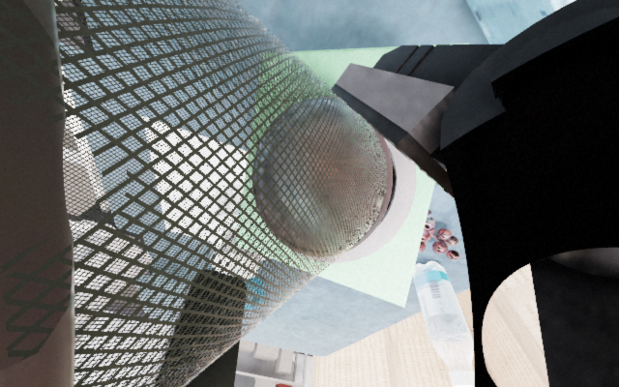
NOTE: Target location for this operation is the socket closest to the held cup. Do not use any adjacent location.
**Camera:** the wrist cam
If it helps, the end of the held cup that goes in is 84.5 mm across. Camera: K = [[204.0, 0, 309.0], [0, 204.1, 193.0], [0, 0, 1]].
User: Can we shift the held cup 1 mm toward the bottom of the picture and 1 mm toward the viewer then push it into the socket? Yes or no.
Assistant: No. Swing the held cup's back end 10° toward the viewer, pivoting on its leading end. Then make that move, and slide it straight in.

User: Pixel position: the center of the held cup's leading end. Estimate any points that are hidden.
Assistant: (310,179)

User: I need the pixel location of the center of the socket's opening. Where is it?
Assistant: (323,180)

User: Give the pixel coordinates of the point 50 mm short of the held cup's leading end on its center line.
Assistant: (235,176)

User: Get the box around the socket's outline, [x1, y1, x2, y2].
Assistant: [266, 112, 396, 247]

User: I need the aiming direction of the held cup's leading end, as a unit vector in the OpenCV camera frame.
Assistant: [0.51, -0.05, 0.86]

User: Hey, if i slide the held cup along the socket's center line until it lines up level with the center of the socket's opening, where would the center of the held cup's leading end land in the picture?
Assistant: (322,179)

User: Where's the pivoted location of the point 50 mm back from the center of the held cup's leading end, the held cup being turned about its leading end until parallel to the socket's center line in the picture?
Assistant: (255,174)
